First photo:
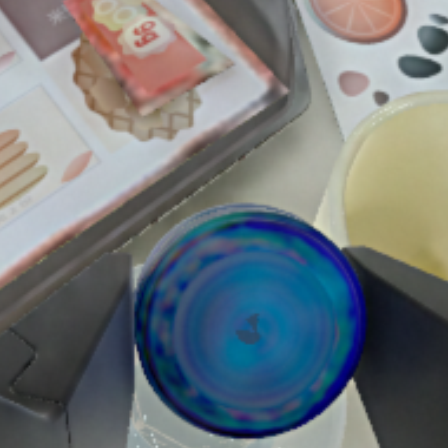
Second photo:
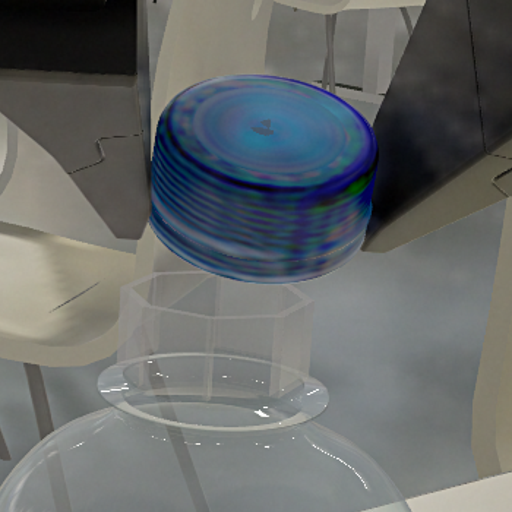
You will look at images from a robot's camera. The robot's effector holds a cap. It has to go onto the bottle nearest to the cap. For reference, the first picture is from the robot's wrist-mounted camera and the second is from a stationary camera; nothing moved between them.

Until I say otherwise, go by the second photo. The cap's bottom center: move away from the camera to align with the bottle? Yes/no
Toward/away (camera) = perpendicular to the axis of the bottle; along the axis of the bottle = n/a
No
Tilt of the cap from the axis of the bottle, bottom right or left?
Left
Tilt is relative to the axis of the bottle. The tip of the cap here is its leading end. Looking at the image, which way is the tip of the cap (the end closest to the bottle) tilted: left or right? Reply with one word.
left
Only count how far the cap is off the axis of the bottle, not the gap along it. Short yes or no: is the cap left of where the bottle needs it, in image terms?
No
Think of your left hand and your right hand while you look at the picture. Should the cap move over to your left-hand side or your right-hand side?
It should move over to the left-hand side.
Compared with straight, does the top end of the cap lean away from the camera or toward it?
toward
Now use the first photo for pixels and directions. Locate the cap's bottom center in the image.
(239, 309)
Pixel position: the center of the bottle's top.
(201, 374)
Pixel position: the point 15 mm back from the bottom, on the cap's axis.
(254, 331)
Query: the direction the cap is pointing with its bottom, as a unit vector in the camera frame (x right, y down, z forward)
[-0.06, -0.06, 1.00]
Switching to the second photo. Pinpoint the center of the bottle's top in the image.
(216, 293)
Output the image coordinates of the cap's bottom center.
(254, 217)
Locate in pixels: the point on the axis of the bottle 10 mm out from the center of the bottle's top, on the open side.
(220, 225)
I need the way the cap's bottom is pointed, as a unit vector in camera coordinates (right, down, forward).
[-0.05, 0.78, 0.62]
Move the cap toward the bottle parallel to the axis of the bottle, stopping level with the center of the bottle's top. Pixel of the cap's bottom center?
(250, 279)
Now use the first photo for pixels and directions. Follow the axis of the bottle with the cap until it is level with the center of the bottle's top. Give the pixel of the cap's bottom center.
(234, 321)
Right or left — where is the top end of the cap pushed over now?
It is pushed over to the right.
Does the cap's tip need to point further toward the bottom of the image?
Yes
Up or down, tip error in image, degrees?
Up 23°
